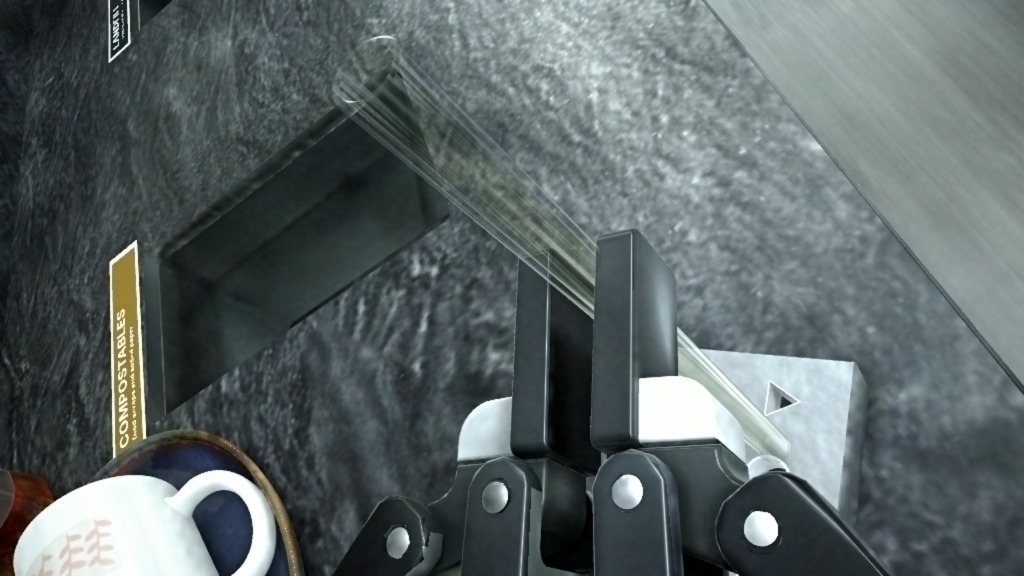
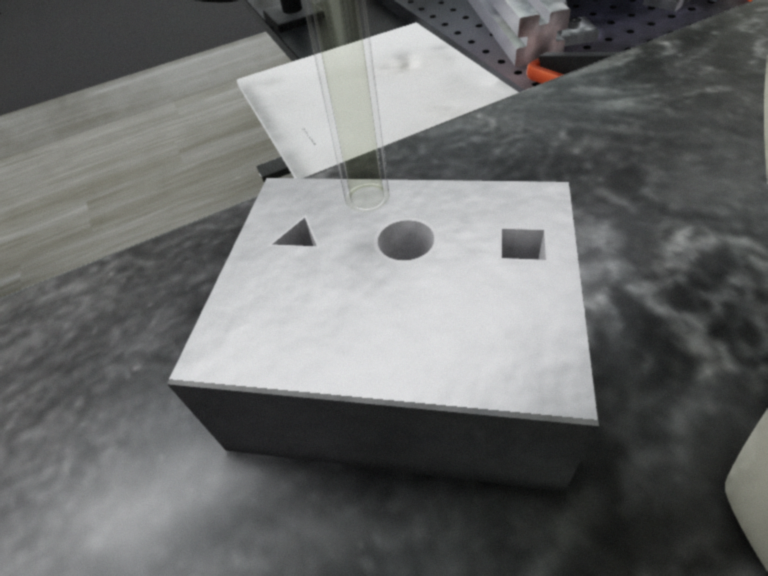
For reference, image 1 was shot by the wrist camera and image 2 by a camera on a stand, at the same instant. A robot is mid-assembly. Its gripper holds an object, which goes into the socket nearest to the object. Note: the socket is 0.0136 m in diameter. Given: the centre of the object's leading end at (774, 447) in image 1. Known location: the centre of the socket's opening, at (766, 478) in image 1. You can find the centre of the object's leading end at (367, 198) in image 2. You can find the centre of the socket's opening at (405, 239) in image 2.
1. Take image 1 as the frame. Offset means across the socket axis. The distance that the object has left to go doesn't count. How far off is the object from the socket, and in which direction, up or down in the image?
7 mm up
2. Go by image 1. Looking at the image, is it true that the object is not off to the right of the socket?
No
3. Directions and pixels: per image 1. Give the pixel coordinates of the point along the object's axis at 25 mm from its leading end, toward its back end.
(754, 429)
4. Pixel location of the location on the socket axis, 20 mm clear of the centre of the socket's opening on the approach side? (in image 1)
(751, 466)
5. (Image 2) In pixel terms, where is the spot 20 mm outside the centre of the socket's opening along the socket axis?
(399, 171)
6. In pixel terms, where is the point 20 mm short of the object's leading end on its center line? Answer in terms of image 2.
(354, 120)
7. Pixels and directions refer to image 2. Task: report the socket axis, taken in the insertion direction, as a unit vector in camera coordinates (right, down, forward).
[0.10, 0.64, 0.76]
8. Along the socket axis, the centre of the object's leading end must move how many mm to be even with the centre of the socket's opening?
10 mm
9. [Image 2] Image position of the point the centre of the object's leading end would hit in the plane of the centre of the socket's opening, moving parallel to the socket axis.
(372, 228)
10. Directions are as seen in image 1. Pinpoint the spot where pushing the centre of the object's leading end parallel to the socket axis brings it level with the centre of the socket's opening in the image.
(780, 453)
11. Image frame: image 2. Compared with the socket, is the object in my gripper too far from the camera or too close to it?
It's too far from the camera.
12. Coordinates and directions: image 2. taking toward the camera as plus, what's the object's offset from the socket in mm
-5 mm
